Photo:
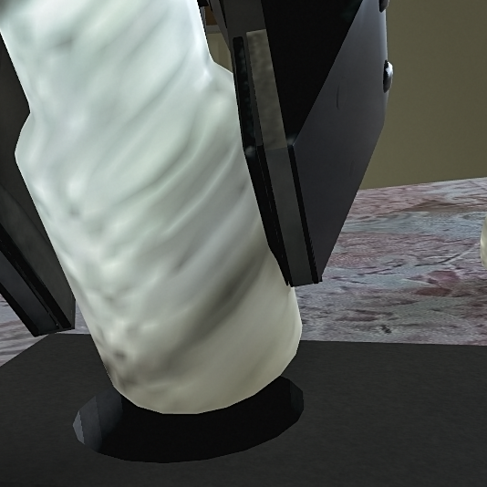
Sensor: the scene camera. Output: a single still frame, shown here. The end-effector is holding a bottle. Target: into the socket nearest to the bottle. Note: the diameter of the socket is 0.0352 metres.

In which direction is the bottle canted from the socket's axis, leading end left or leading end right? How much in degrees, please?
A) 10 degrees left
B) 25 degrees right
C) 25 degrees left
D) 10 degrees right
D
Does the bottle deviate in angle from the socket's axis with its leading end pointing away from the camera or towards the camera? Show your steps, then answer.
If it were straight, the bottle would be seen about 70° from end-on
It's seen about 52° from end-on
Its back end leans 70 - 52 = 18° towards the camera, so its leading end points away from the camera
=> Away
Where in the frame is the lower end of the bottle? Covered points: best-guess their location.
(208, 352)
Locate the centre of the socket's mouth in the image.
(191, 407)
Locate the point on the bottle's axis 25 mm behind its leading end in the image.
(162, 210)
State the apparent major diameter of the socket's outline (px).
231
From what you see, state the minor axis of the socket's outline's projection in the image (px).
94
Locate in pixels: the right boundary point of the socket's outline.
(304, 395)
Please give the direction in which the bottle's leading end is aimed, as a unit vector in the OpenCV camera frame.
[0.17, 0.75, 0.64]
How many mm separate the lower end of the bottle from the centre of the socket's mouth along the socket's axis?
8.6 mm
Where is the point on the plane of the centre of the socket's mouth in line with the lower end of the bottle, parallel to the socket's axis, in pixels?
(213, 404)
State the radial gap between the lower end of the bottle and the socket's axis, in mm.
3.5
